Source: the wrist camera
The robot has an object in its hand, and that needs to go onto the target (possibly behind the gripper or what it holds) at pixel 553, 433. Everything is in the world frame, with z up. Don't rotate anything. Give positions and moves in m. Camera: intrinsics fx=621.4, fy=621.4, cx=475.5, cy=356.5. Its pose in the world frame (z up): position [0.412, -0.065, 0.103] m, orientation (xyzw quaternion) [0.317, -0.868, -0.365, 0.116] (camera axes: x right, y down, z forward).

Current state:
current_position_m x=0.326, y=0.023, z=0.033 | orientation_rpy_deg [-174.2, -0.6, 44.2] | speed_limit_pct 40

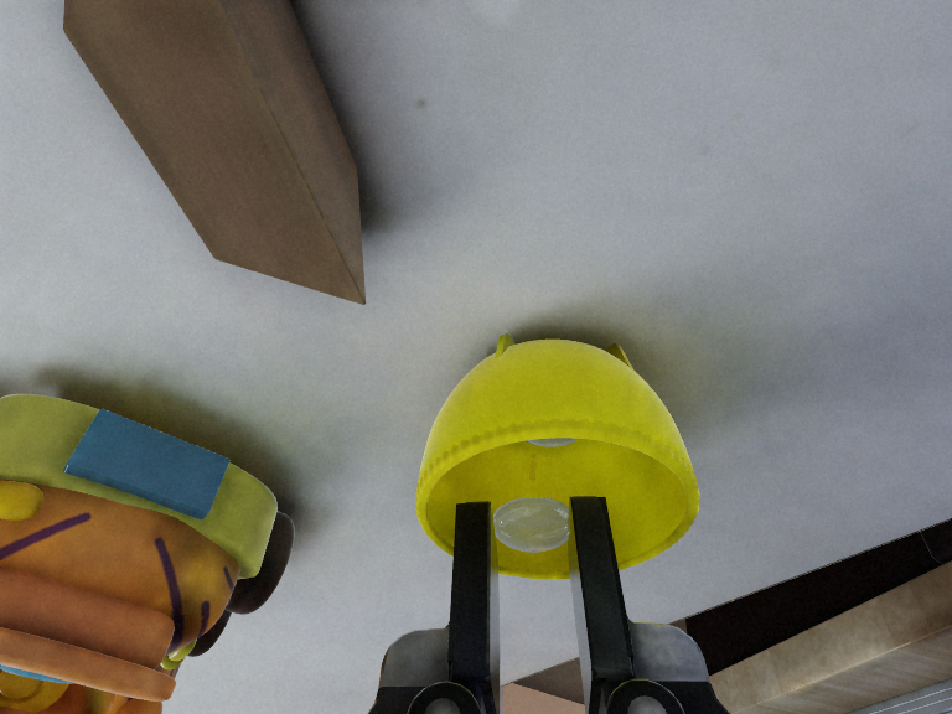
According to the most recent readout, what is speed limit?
40%
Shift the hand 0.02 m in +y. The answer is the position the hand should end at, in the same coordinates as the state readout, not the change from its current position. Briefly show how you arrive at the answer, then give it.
Now at x=0.326, y=0.023, z=0.033
Move by x=0.000, y=0.020, z=0.000
x: 0.326 + 0.000 = 0.326
y: 0.023 + 0.020 = 0.043
z: 0.033 + 0.000 = 0.033
=> x=0.326, y=0.043, z=0.033
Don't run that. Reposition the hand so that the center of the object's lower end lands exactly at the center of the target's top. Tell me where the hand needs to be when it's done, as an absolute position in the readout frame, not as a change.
x=0.325, y=0.016, z=0.014
